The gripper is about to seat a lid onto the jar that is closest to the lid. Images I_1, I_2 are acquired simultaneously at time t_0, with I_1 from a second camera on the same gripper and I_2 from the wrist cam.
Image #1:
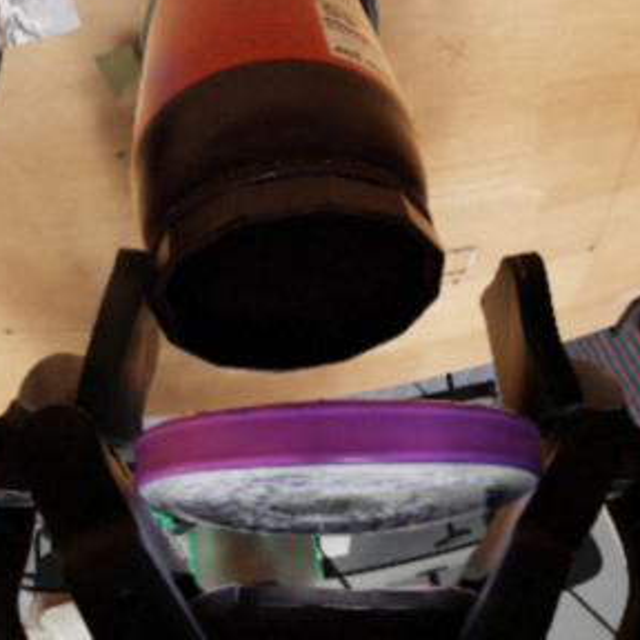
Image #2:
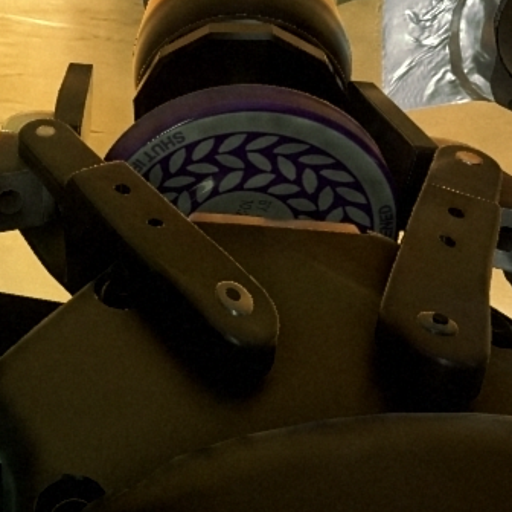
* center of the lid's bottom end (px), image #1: [338, 467]
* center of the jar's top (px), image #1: [300, 305]
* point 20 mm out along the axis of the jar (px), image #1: [318, 393]
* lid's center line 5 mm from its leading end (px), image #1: [339, 494]
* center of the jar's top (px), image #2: [238, 128]
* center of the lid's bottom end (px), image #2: [235, 214]
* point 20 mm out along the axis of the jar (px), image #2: [238, 172]
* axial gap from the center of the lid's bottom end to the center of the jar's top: 35.0 mm
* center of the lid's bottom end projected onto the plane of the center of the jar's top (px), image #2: [235, 130]
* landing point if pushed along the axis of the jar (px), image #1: [303, 303]
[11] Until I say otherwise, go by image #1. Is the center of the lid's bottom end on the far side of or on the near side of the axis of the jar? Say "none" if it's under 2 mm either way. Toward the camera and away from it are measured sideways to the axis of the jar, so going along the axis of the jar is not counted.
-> none
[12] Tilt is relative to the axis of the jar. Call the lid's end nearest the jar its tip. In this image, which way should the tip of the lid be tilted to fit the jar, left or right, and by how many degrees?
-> Left, 9 degrees
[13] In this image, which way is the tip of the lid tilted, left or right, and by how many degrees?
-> Right, 9 degrees
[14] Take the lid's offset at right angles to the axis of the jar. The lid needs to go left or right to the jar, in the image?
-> Left
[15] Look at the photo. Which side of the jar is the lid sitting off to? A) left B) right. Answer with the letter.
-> B
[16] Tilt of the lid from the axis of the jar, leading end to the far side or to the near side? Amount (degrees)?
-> 2° to the near side
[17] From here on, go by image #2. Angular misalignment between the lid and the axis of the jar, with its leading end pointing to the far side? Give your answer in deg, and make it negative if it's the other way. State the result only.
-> 1
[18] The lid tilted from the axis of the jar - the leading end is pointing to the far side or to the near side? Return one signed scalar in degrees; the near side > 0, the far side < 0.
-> -1
